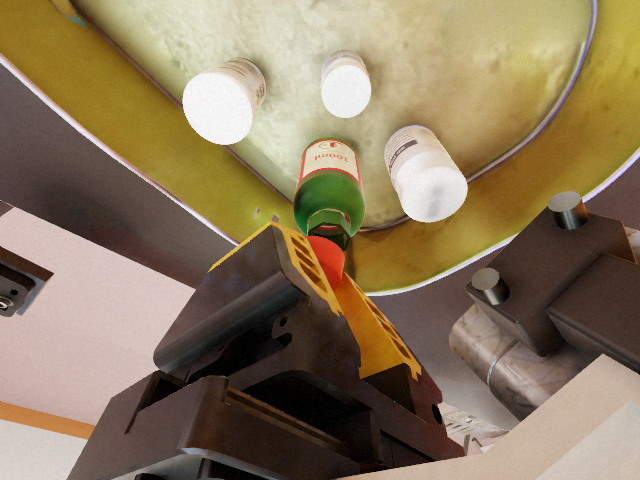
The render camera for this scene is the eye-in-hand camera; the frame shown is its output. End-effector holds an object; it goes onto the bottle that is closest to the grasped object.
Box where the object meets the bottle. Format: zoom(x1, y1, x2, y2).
zoom(280, 190, 390, 300)
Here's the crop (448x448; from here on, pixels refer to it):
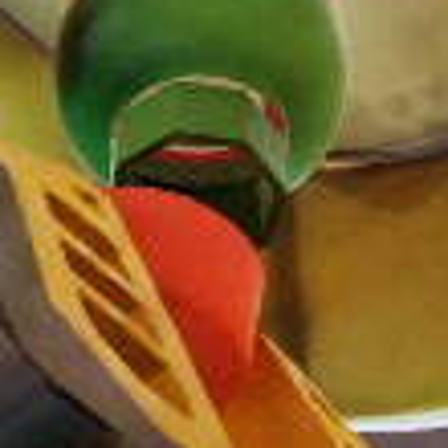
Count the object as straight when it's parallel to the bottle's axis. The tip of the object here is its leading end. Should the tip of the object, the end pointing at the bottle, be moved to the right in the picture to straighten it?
No
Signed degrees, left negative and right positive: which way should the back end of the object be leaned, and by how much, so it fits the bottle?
+9°
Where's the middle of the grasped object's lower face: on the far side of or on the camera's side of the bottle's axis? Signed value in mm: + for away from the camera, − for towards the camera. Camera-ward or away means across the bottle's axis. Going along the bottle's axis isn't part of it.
5.6
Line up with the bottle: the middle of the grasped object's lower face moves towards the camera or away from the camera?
Towards
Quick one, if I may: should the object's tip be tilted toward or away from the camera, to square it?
Away
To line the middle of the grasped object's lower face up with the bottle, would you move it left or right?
Right
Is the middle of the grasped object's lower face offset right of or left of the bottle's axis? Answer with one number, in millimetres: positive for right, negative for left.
-5.0
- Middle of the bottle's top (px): [194, 204]
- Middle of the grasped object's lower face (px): [150, 265]
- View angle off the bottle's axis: 39°
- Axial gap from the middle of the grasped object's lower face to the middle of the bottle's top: 4.8 mm
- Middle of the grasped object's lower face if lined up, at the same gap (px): [194, 230]
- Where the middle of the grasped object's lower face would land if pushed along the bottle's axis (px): [152, 239]
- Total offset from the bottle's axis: 7.5 mm
